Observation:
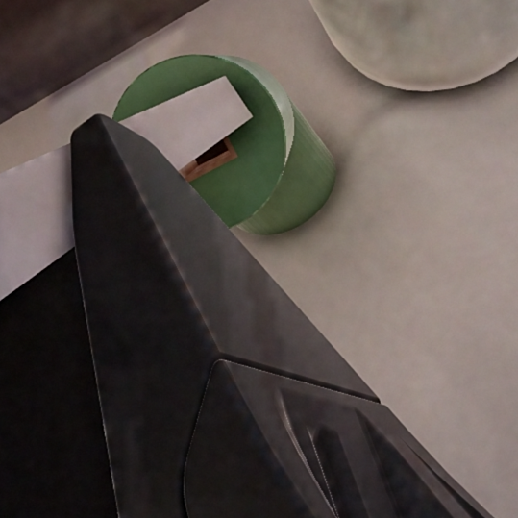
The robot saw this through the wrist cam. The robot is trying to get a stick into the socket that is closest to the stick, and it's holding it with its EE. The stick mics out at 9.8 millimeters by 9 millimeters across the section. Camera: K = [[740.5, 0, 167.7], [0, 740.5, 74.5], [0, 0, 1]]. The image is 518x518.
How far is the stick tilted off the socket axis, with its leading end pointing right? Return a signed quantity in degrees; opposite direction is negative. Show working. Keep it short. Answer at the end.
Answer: Leading end at [218, 110]
50 mm back along its center line: [107, 174]
If it were straight, that would be at [161, 138]
The difference has a component of 55.4 px left
At about 8.02 px/mm, that's 55.4 / 8.02 = 6.9 mm
Its rear end leans asin(6.9 / 50) = 8° that way, so its leading end points right
Final answer: +8

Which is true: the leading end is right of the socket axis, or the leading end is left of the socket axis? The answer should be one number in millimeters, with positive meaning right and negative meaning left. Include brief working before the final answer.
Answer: Leading end at [218, 110], socket at [195, 144]
Gap along the axis ≈ 2.8 mm
Pushed straight in, it lands at [219, 109]
Its miss has a component of 24.8 px right
Scale that way ≈ 5.21 px/mm
Offset = 24.8 / 5.21 = 4.8 mm
Final answer: +4.8

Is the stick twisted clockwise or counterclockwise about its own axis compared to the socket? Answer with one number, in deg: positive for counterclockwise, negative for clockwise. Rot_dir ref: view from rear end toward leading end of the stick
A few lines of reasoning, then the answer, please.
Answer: Across its leading end, its midline runs from [204, 90] to [231, 130]
Matched to the socket, that would run from [206, 89] to [229, 131]
So it's rolled about 6° counterclockwise
Final answer: +6

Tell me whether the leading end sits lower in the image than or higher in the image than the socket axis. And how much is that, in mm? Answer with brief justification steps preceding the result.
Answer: Leading end at [218, 110], socket at [195, 144]
Gap along the axis ≈ 2.8 mm
Pushed straight in, it lands at [219, 109]
Its miss has a component of 35.7 px up in the image
Scale that way ≈ 5.25 px/mm
Offset = 35.7 / 5.25 = 6.8 mm
Final answer: 6.8 mm higher

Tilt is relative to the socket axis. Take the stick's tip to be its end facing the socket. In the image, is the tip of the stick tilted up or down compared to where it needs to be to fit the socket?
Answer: up

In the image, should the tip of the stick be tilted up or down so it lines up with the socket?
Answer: down
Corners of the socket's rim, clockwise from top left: [159, 134], [206, 109], [230, 154], [183, 179]
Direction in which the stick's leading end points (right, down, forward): [0.33, -0.11, 0.94]
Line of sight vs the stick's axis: 18°
